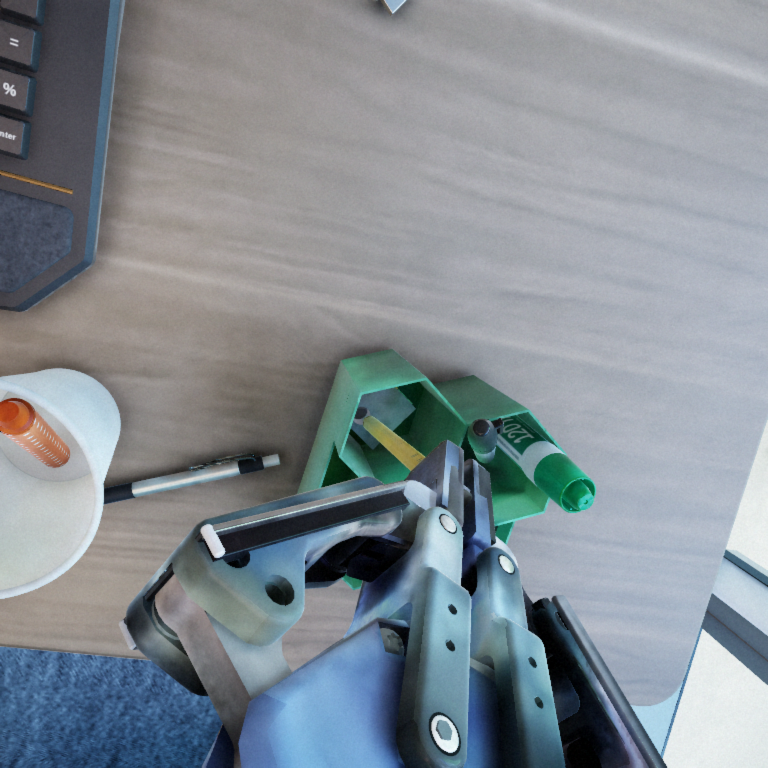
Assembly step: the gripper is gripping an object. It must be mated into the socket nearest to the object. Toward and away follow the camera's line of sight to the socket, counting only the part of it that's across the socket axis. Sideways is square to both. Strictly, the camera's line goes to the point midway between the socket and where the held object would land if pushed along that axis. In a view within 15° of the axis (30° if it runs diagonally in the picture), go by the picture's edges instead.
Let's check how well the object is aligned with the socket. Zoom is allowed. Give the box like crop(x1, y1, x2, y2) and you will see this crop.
crop(310, 370, 410, 470)
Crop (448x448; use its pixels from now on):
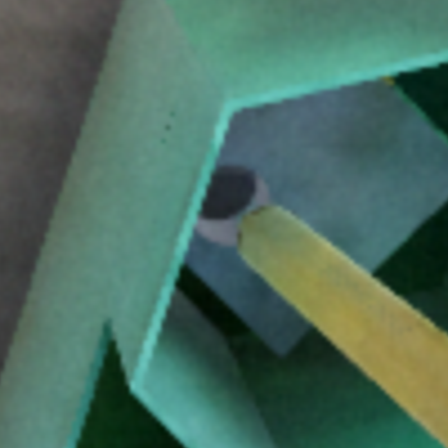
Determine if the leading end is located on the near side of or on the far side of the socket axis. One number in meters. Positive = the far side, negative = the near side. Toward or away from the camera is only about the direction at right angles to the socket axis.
-0.0017
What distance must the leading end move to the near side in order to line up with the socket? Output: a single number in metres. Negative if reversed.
-0.0017
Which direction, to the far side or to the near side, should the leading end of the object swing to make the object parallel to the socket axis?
Near side
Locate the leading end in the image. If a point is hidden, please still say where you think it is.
(243, 215)
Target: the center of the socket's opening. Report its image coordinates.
(230, 204)
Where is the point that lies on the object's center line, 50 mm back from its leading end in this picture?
(337, 296)
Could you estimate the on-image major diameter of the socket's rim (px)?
83 px
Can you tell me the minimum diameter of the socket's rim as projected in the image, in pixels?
79 px
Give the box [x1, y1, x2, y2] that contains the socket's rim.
[188, 164, 271, 244]
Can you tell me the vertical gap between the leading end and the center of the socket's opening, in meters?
0.0126 m
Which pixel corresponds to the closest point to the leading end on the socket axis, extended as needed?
(244, 231)
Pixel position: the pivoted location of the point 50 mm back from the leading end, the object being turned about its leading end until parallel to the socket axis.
(313, 340)
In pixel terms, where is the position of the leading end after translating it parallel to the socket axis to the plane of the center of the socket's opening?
(228, 189)
